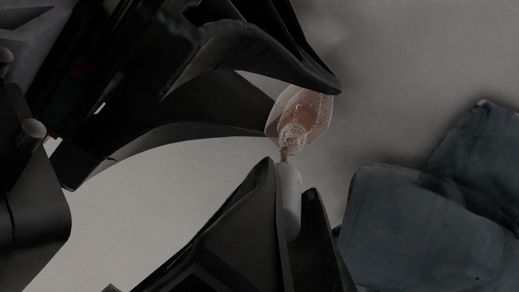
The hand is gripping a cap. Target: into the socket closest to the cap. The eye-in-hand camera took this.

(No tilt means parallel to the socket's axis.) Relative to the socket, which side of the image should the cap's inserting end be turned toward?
Right

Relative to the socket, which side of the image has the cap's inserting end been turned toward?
Left

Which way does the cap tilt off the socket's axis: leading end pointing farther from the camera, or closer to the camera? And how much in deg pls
farther, 9°

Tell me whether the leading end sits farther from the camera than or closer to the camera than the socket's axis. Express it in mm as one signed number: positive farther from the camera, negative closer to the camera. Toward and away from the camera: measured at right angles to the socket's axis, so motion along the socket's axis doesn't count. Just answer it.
1.7

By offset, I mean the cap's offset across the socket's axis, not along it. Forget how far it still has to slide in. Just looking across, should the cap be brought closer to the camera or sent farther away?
closer

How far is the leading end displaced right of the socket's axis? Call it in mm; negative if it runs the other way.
-1.7

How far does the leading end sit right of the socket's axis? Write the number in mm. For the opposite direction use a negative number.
-1.7
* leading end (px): [285, 149]
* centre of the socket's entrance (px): [291, 143]
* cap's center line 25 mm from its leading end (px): [282, 179]
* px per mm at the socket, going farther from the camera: 1.9
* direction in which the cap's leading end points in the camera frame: [0.10, -0.44, 0.89]
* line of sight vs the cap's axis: 27°
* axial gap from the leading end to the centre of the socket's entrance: 2.8 mm
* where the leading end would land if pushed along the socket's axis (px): [286, 145]
